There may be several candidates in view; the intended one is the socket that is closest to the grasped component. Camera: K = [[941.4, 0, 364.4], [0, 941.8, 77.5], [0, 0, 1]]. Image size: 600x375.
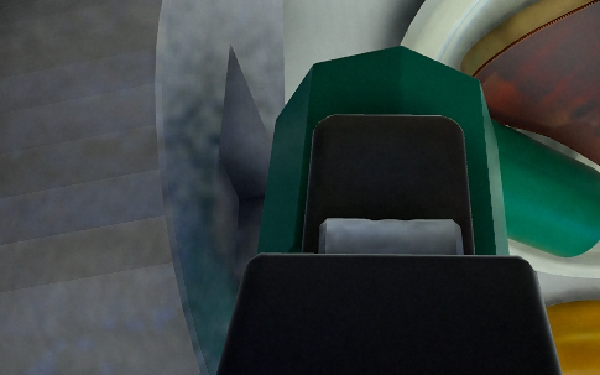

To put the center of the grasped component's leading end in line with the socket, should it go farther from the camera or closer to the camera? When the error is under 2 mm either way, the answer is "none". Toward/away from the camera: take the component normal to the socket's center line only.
none
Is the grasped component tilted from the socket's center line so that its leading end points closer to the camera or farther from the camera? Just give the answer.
farther
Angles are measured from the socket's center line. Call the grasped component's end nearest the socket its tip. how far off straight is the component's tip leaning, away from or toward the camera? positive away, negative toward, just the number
+5.9°
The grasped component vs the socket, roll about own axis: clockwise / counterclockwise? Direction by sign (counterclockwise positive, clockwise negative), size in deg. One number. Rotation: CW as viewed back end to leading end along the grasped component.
-0.6
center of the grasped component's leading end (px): (279, 232)
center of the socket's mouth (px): (257, 208)
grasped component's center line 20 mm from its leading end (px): (392, 212)
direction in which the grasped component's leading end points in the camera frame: [-0.96, 0.20, 0.21]
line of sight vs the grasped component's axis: 71.2°
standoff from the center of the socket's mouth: 3.1 mm
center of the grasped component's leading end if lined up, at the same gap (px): (275, 204)
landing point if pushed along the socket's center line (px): (261, 235)
